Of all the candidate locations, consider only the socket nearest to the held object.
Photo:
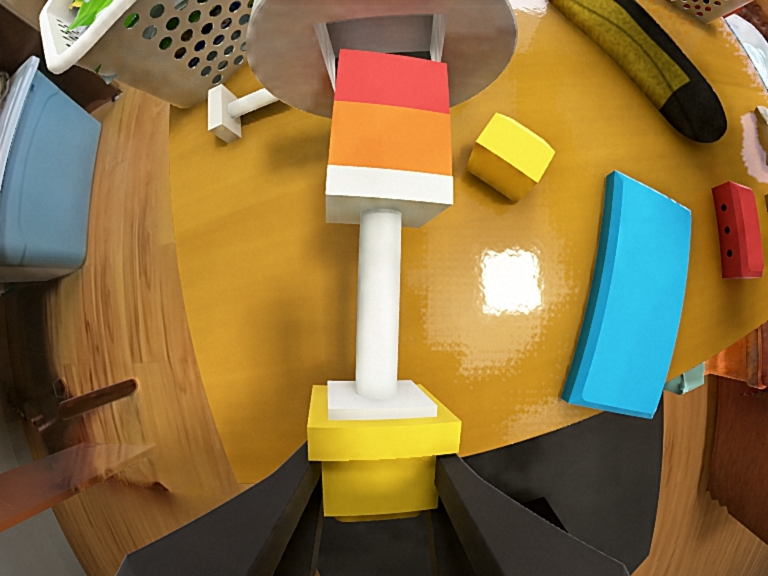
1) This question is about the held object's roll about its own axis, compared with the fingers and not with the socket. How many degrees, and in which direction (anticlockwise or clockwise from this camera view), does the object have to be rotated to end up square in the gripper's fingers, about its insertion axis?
9°, anticlockwise

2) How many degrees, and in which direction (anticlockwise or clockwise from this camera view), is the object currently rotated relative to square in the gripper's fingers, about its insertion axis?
9°, clockwise

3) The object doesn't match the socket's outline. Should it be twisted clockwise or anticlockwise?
anticlockwise

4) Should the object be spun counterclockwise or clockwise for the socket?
Counterclockwise

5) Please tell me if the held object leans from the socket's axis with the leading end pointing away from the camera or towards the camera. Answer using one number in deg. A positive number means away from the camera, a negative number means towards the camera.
-1

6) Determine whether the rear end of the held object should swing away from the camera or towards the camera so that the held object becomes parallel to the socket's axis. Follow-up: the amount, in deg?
1° towards

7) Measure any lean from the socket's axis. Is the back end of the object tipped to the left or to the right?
left

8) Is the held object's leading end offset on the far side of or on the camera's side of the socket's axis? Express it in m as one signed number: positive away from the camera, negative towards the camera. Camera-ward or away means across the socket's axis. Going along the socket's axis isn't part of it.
0.008

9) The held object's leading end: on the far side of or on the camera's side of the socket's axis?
Far side

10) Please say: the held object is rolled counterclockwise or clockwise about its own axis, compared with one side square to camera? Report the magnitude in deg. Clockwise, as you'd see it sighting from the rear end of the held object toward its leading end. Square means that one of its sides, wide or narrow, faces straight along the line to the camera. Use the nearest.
9° clockwise

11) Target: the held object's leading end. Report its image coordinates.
x=385, y=83

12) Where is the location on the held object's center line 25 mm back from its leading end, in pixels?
x=383, y=148

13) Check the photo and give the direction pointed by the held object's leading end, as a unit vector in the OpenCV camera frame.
[0.03, -1.00, 0.03]

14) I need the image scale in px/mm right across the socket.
3.2

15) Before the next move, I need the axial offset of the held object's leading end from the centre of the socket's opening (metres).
0.005

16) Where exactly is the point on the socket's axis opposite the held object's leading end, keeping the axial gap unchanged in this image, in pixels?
x=384, y=68

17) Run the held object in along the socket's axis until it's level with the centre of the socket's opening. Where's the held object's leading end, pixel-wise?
x=384, y=72

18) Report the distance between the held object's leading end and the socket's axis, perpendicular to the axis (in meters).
0.008
